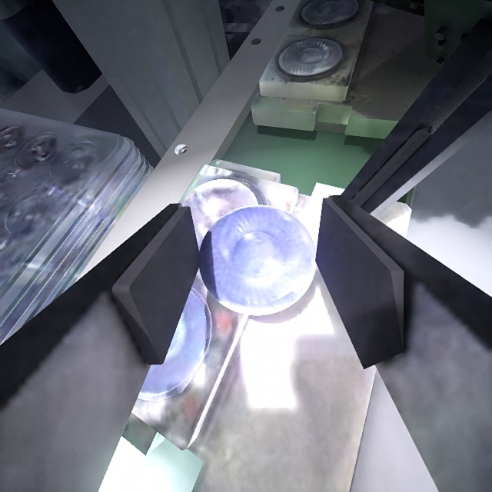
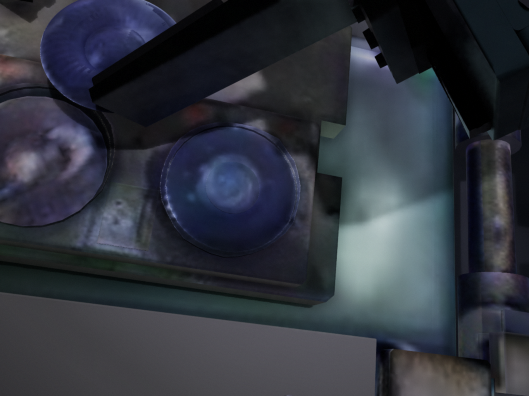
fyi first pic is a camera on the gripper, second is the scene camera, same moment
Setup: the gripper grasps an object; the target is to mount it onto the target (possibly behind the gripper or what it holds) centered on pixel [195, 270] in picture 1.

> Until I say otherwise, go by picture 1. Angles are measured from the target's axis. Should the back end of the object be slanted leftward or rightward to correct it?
It should be slanted leftward.
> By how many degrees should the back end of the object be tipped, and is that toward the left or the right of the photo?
5.3°, toward the left.
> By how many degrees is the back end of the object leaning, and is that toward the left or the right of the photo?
5.3°, toward the right.
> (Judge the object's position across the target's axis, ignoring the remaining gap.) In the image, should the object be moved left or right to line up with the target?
Left
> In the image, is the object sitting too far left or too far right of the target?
Right
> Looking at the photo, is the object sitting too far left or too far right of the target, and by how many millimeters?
Too far right, 32.6 mm
